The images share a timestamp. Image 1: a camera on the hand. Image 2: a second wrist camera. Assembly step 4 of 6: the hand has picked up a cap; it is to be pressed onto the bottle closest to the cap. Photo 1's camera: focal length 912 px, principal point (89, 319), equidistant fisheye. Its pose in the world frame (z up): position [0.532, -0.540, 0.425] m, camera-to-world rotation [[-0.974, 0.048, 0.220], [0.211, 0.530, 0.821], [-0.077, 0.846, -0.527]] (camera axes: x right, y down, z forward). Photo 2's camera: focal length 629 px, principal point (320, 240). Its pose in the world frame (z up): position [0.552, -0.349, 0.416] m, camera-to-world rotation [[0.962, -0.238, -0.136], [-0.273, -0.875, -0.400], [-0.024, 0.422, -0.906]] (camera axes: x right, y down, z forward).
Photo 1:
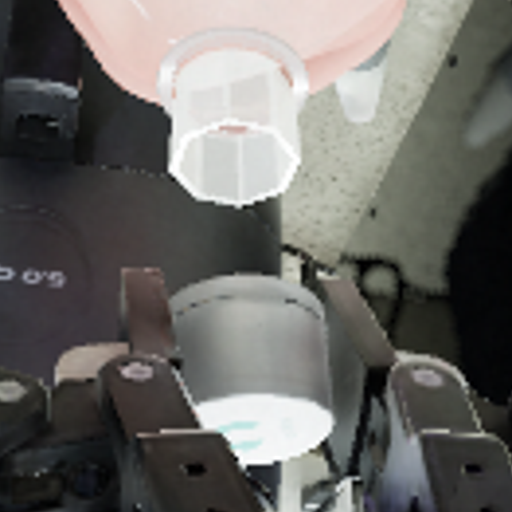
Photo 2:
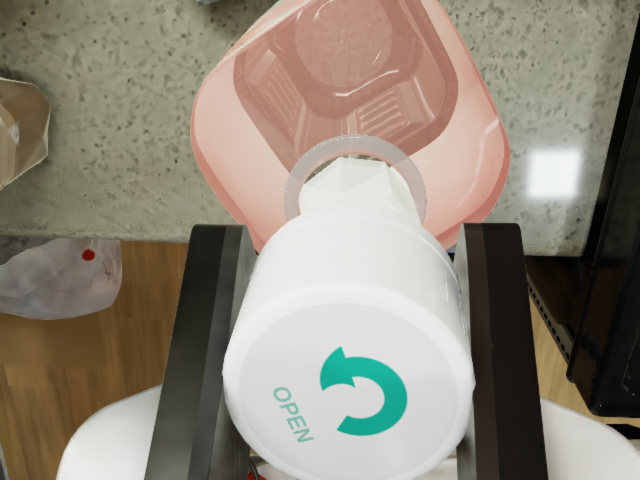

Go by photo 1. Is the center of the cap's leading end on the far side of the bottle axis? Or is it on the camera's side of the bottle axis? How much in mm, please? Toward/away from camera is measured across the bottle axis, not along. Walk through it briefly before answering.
Photo 1: leading end at (240, 320), bottle at (234, 164)
Photo 2: leading end at (354, 300), bottle at (359, 247)
Let g be the gap along the axis, d the offset away from photo 1's camera, and s the offset to the right in photo 1
s ≈ 0.5 mm
In photo 1 it looks 28.6 mm out along the axis: 0.75 g + 0.67 d = 28.6
In photo 2 it looks 7.8 mm out along the axis: 0.43 g - 0.89 d + 0.1 s = 7.8
Solving: g = 32.1 mm, d = 6.8 mm
=> far side, 6.8 mm
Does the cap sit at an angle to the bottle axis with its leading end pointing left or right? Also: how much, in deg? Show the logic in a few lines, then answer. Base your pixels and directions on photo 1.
Leading end at (240, 320)
20 mm back along its center line: (248, 418)
If it were straight, that would be at (240, 417)
The difference has a component of 7.4 px right
At about 5.68 px/mm, that's 7.4 / 5.68 = 1.3 mm
Its back end leans asin(1.3 / 20) = 4° that way, so its leading end points left
=> left, 4°
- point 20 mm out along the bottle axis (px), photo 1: (236, 244)
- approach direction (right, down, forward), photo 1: [0.08, -0.85, 0.53]
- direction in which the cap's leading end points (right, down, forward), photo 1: [0.01, -0.85, 0.52]
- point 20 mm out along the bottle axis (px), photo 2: (362, 298)
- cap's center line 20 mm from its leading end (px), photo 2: (347, 383)
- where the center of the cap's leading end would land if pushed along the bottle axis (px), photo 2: (350, 216)
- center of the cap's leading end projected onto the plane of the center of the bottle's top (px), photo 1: (237, 187)
